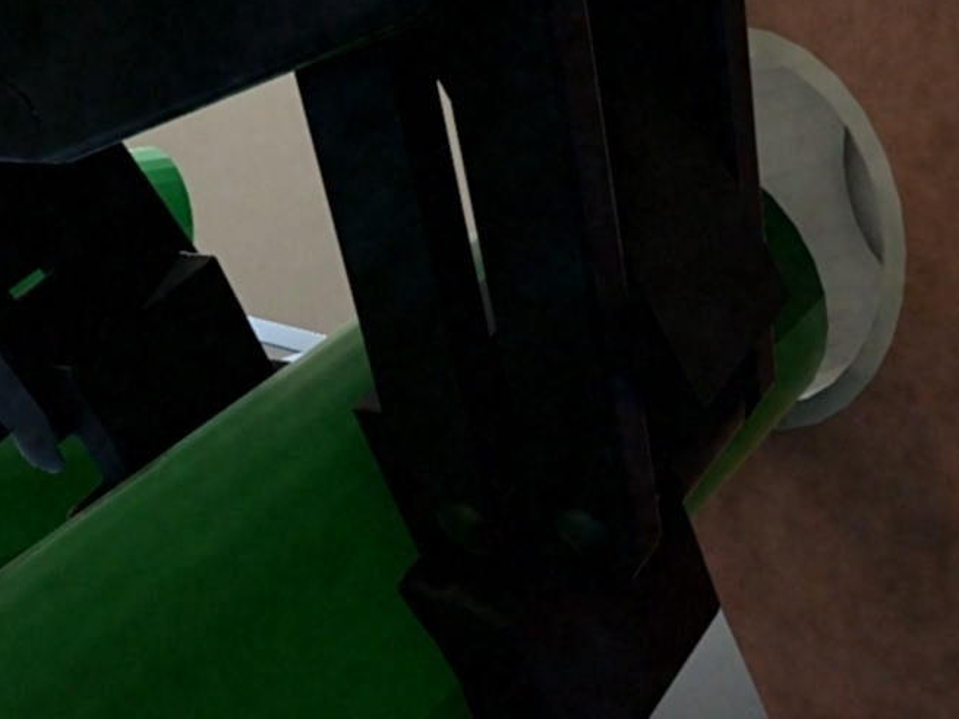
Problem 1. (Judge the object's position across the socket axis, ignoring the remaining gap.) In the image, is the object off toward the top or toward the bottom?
Bottom

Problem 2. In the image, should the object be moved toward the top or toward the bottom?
Top

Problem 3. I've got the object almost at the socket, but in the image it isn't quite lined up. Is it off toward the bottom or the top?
bottom

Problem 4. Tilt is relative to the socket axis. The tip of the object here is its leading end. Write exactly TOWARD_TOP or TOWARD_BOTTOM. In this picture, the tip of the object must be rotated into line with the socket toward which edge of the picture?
TOWARD_BOTTOM

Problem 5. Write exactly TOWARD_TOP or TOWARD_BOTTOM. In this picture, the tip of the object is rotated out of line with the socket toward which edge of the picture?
TOWARD_TOP

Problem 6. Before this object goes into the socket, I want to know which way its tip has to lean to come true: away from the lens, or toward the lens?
Toward the lens
